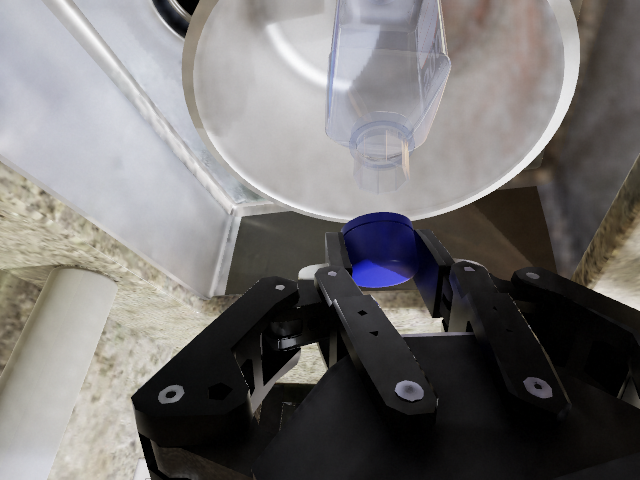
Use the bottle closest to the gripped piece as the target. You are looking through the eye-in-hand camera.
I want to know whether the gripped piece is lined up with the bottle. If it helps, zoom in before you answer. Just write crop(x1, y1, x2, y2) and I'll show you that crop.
crop(310, 120, 470, 280)
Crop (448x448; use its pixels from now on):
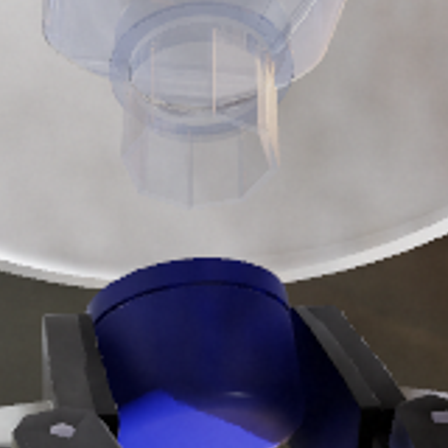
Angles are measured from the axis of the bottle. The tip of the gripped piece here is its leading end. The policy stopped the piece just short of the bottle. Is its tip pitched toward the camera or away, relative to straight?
Its tip is pitched toward the camera.
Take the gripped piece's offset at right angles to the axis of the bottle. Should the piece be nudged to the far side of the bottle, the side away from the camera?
No
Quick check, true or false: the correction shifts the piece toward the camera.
True
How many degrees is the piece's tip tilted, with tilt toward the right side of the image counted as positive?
-7.2°
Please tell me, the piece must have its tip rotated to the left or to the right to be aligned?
To the right.
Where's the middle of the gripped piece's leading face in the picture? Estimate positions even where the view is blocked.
(185, 309)
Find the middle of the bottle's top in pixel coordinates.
(199, 164)
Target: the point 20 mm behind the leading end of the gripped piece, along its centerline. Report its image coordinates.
(200, 426)
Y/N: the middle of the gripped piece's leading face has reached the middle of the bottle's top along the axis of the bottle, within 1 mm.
No
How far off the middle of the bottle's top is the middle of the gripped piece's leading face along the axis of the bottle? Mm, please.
26.0 mm
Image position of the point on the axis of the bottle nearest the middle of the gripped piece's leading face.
(199, 296)
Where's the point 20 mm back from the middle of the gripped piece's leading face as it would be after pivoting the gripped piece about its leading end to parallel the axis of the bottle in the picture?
(184, 424)
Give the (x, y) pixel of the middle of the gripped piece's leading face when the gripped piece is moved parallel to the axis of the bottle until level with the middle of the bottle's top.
(187, 180)
